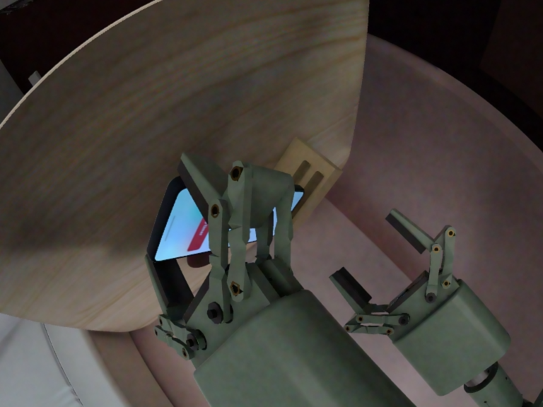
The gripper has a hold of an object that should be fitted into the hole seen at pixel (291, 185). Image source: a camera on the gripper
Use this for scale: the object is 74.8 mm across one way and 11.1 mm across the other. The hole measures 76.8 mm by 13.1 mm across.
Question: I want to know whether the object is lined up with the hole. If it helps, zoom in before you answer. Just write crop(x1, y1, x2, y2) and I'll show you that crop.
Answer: crop(80, 70, 360, 350)
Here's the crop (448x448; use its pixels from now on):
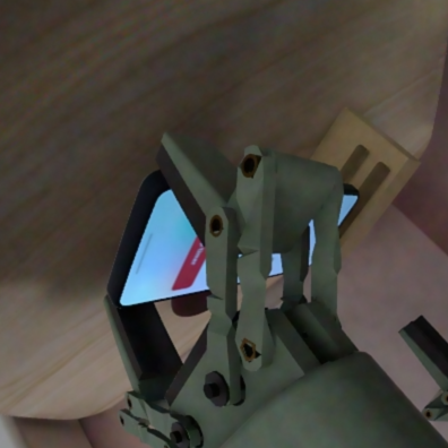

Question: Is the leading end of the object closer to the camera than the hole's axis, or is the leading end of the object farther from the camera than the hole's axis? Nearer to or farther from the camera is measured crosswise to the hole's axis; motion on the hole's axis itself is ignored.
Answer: closer

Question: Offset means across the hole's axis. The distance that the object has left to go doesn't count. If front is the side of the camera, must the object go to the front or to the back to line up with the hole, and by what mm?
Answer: To the back, 13.1 mm.

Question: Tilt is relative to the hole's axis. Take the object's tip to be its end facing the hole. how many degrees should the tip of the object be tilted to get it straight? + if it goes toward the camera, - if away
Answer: +2°

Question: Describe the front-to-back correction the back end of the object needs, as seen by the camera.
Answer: Leaning away from the camera
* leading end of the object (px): (331, 227)
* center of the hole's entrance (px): (338, 185)
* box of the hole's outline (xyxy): [309, 142, 370, 225]
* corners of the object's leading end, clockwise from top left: (351, 187), (361, 196), (312, 265), (303, 256)
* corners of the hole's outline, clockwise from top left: (359, 142), (370, 152), (318, 225), (309, 215)
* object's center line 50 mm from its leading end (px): (289, 232)
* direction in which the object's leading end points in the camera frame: [0.57, -0.02, 0.82]
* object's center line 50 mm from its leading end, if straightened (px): (287, 231)
